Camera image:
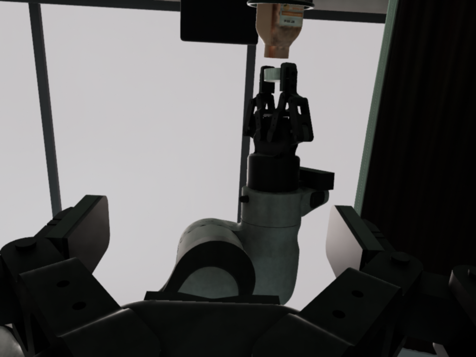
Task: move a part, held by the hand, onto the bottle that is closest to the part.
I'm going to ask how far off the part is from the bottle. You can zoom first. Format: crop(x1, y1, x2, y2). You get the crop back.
crop(230, 20, 330, 120)
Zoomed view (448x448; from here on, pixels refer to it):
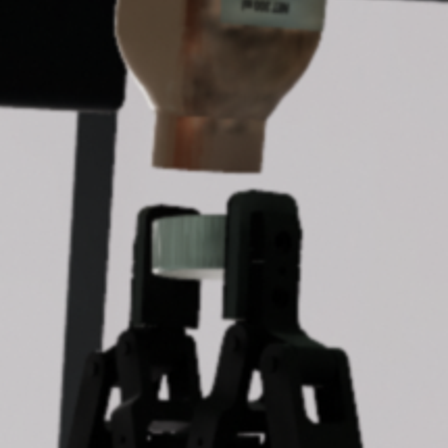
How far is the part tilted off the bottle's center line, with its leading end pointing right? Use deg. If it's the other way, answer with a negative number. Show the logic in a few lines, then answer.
Leading end at [219, 222]
10 mm back along its center line: [218, 255]
If it were straight, that would be at [216, 255]
The difference has a component of 1.5 px right
At about 3.23 px/mm, that's 1.5 / 3.23 = 0.5 mm
Its back end leans asin(0.5 / 10) = 3° that way, so its leading end points left
Answer: -3
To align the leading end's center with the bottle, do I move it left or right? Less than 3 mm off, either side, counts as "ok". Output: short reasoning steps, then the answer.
Leading end at [219, 222], bottle at [205, 169]
Gap along the axis ≈ 15.1 mm
Pushed straight on, it lands at [223, 171]
Its miss has a component of 18.2 px right
Scale that way ≈ 3.25 px/mm
Offset = 18.2 / 3.25 = 5.6 mm
Answer: left
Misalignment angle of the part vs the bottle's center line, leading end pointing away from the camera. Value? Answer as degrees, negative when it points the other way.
10
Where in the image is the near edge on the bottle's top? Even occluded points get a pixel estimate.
[205, 171]
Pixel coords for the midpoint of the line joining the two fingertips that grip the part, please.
[214, 220]
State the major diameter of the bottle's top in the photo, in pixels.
112 px
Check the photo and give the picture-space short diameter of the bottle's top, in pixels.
4 px
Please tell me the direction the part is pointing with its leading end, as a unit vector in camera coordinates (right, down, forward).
[0.02, -0.99, -0.16]
